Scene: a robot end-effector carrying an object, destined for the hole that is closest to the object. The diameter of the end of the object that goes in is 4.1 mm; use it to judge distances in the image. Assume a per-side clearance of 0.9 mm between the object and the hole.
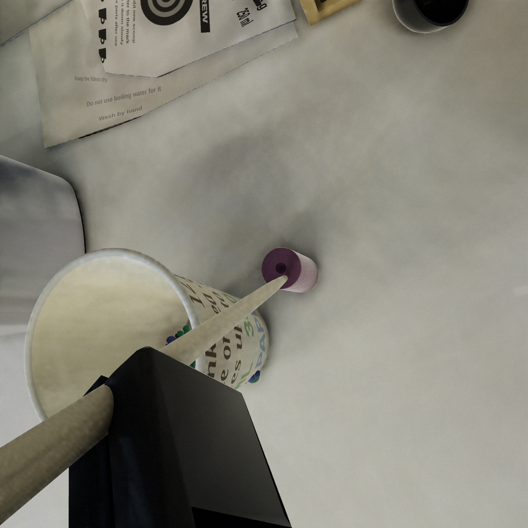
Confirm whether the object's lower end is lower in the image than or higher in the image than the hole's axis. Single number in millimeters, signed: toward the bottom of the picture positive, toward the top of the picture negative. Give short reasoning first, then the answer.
Leading end at (284, 278), hole at (280, 268)
Gap along the axis ≈ 3.2 mm
Pushed straight in, it lands at (286, 278)
Its miss has a component of 8.5 px toward the bottom of the picture
Scale that way ≈ 1.88 px/mm
Offset = 8.5 / 1.88 = 4.5 mm
So: +4.5
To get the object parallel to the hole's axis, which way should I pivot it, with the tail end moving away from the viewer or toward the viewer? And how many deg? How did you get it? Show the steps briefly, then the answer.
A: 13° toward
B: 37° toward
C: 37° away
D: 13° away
Leading end at (284, 278)
50 mm back along its center line: (269, 288)
If it were straight, that would be at (247, 268)
The difference has a component of 25.8 px toward the viewer
At about 2.24 px/mm, that's 25.8 / 2.24 = 11.5 mm
Its tail end leans asin(11.5 / 50) = 13° that way, so its leading end points away from the viewer
So: D
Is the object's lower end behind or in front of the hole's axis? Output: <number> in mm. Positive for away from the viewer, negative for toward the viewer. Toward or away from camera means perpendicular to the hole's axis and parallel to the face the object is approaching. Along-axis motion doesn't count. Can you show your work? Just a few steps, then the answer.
Leading end at (284, 278), hole at (280, 268)
Gap along the axis ≈ 3.2 mm
Pushed straight in, it lands at (286, 278)
Its miss has a component of 8.5 px toward the viewer
Scale that way ≈ 1.77 px/mm
Offset = 8.5 / 1.77 = 4.8 mm
So: -4.8
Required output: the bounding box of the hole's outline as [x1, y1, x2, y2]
[275, 262, 286, 273]
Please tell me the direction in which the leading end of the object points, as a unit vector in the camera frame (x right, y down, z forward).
[0.17, -0.06, 0.98]
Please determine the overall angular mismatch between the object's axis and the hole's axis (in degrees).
15
